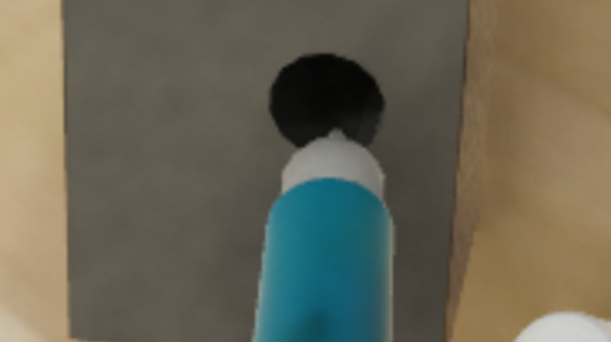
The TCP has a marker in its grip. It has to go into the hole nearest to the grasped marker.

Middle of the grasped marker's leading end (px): (336, 132)
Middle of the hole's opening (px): (327, 106)
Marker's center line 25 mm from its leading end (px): (325, 301)
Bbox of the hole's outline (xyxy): [269, 53, 384, 158]
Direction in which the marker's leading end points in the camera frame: [-0.02, -0.61, 0.79]
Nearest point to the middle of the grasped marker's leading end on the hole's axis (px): (317, 132)
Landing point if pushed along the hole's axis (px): (345, 106)
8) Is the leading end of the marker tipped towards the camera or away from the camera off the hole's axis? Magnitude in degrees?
Towards, 3°
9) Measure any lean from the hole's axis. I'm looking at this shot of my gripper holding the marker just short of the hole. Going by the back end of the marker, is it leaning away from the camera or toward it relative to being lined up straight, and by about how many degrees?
Away from the camera, 3°
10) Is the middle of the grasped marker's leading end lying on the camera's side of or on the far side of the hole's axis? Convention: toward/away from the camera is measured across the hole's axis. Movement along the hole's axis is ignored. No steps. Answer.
Camera's side
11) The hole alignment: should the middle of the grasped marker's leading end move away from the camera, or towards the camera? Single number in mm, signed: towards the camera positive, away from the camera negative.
-0.6
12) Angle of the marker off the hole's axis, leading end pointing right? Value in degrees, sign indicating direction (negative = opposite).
-8
